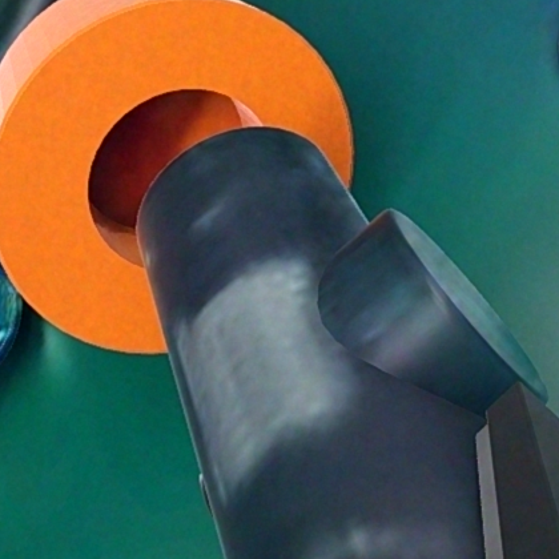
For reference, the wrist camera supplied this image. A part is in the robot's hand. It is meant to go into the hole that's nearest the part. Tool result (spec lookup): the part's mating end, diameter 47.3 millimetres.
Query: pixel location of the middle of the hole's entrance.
(185, 182)
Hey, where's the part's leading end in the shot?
(237, 207)
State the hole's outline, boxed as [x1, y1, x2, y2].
[87, 88, 275, 271]
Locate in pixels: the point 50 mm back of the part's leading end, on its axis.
(318, 388)
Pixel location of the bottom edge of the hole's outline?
(187, 270)
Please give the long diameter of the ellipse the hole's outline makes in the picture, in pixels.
196 px
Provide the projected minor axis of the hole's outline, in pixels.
173 px
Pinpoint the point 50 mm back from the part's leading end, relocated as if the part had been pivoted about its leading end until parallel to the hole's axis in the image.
(327, 319)
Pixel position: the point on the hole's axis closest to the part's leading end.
(224, 237)
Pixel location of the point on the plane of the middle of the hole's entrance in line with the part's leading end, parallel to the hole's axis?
(195, 156)
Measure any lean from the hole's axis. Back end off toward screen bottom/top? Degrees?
Toward screen bottom, 17°
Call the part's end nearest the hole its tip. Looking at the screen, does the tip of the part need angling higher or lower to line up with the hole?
Lower
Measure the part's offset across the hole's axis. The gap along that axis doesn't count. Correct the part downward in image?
Yes
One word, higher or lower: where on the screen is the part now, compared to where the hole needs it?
higher
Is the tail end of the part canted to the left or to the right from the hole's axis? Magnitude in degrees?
left, 1°
